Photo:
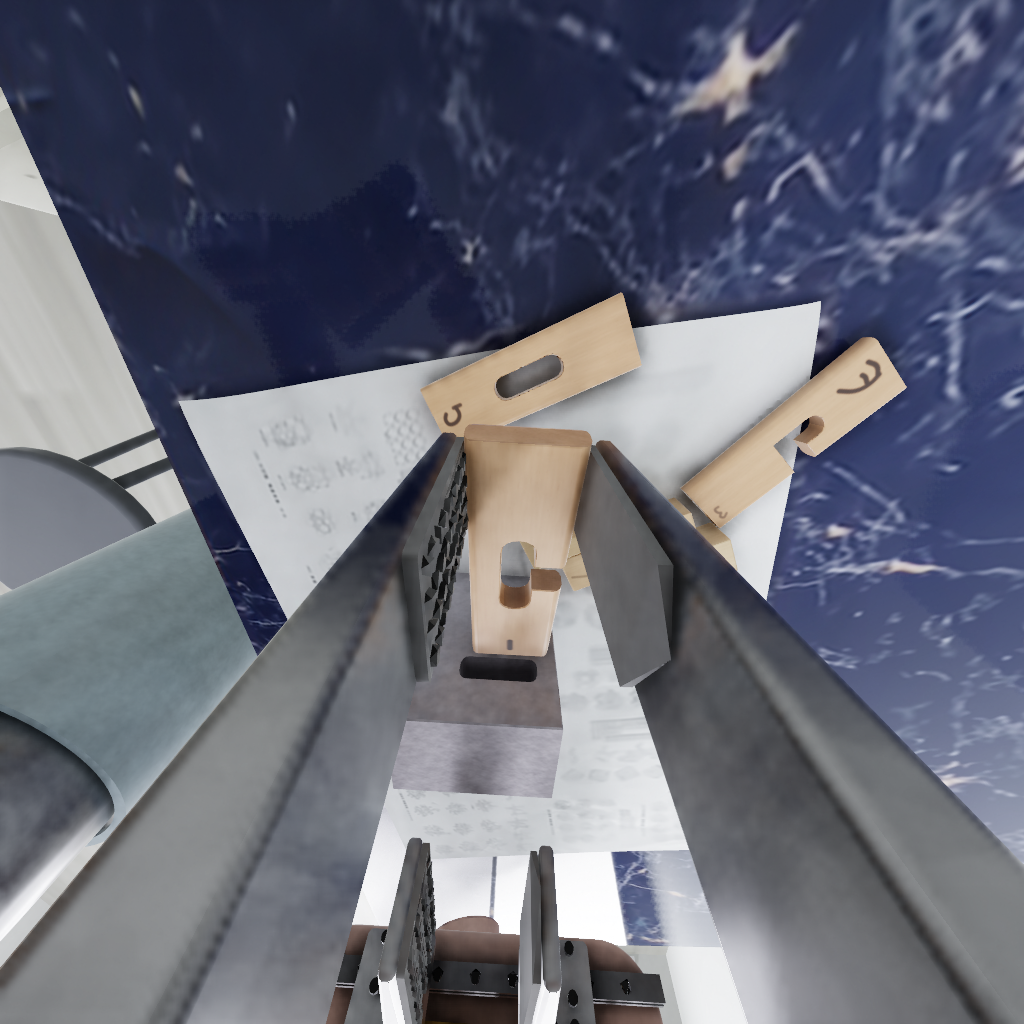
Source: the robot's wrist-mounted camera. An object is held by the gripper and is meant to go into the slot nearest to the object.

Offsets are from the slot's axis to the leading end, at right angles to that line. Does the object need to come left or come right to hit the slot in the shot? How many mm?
Left, 4.0 mm

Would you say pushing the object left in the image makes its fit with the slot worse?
No

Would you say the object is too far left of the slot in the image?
No

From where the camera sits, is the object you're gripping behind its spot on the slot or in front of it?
Behind

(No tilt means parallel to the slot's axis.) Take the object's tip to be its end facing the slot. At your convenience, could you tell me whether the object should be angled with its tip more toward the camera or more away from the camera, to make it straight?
Toward

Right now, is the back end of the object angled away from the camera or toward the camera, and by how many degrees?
Toward the camera, 15 degrees

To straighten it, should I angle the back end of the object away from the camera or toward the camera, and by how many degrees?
Away from the camera, 15 degrees
